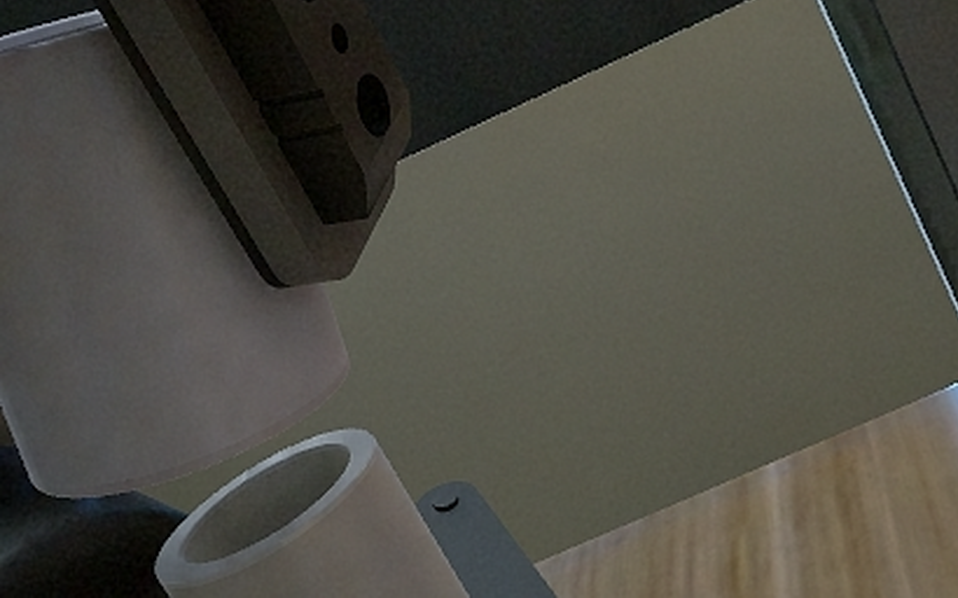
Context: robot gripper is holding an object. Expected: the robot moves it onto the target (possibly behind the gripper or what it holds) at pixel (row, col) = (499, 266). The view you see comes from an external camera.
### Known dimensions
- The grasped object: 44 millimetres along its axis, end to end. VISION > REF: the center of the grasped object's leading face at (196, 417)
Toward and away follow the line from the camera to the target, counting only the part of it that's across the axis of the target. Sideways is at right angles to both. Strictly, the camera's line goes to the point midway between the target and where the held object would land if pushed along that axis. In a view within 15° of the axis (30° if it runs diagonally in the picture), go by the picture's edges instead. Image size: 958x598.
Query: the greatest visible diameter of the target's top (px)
256
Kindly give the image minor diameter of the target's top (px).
75
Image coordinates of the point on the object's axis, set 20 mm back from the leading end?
(134, 247)
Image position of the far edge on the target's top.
(246, 469)
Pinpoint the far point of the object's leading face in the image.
(175, 379)
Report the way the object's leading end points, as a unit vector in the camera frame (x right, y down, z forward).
[0.24, 0.94, 0.24]
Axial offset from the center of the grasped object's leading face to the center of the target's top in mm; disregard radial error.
13 mm
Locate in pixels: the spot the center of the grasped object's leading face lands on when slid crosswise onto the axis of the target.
(207, 404)
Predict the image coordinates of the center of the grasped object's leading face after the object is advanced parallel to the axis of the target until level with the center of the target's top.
(256, 513)
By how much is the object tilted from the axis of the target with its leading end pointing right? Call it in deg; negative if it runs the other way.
-10
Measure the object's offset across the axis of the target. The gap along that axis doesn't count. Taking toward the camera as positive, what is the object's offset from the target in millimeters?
2 mm
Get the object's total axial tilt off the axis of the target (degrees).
11
